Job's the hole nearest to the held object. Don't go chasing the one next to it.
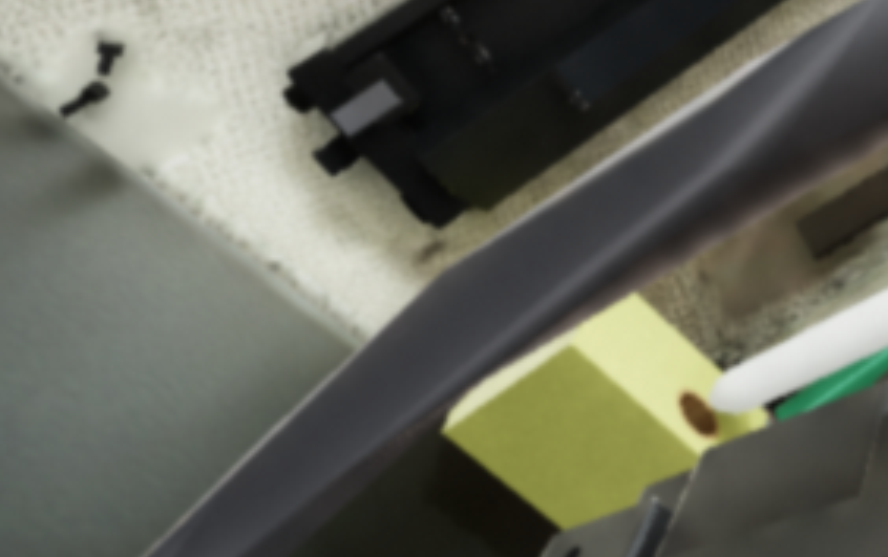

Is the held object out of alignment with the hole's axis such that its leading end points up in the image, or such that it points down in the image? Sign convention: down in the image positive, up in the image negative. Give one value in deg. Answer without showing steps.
-4
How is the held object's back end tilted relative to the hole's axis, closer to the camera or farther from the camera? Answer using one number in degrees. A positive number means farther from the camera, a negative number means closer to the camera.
0
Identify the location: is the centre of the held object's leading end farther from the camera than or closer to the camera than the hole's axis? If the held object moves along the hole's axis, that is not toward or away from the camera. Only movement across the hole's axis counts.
Closer
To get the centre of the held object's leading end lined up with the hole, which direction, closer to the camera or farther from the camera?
Farther
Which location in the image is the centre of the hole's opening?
(697, 414)
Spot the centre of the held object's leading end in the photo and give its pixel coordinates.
(714, 402)
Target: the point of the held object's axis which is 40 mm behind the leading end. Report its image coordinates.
(858, 332)
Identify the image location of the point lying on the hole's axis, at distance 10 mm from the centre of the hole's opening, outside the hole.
(729, 395)
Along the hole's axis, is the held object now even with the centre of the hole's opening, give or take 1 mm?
No
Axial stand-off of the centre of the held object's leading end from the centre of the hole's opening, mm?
6.9 mm
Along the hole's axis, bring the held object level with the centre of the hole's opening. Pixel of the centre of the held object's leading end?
(692, 416)
